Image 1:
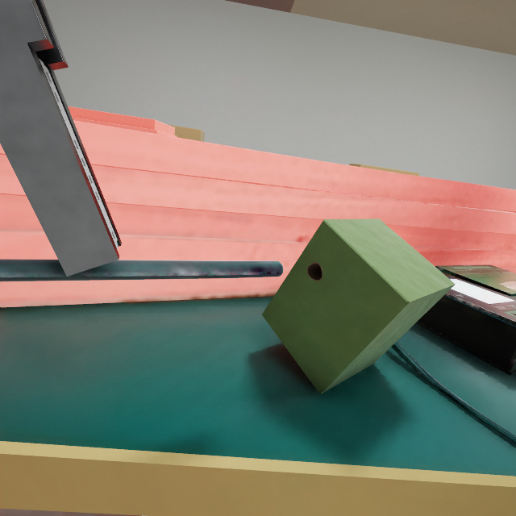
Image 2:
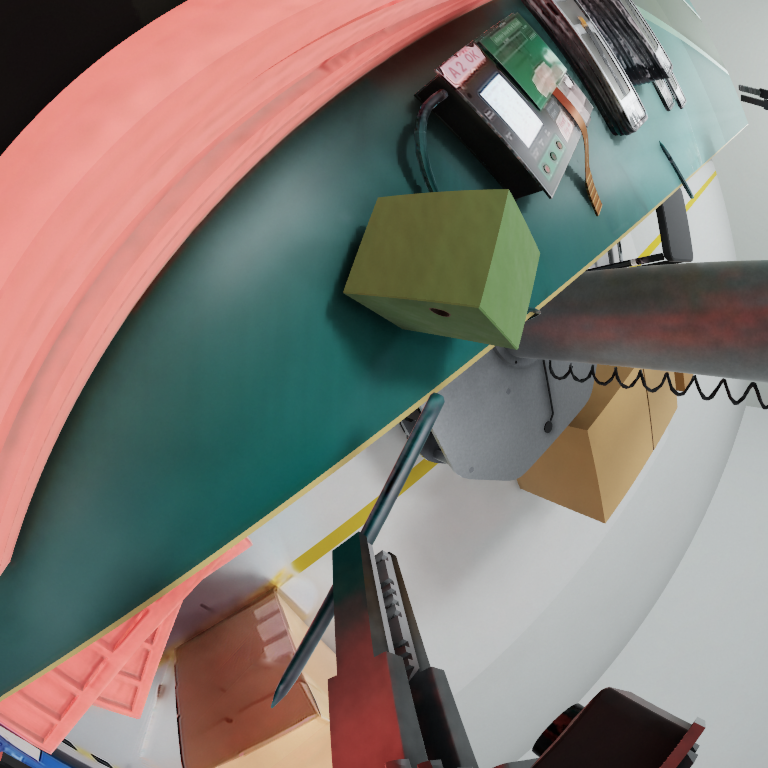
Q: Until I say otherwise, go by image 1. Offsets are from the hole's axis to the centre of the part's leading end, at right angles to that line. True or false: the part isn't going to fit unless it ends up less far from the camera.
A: False
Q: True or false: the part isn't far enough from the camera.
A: True
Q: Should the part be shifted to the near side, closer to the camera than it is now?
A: No
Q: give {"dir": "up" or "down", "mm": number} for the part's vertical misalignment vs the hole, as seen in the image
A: {"dir": "up", "mm": 3}
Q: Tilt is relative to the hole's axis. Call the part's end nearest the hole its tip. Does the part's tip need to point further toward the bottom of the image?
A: No
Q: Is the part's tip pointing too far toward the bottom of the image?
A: Yes
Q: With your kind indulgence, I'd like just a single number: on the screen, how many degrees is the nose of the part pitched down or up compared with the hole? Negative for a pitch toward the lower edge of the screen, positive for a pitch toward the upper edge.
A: -7°
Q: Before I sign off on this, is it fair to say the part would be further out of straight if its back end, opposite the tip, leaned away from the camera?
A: Yes
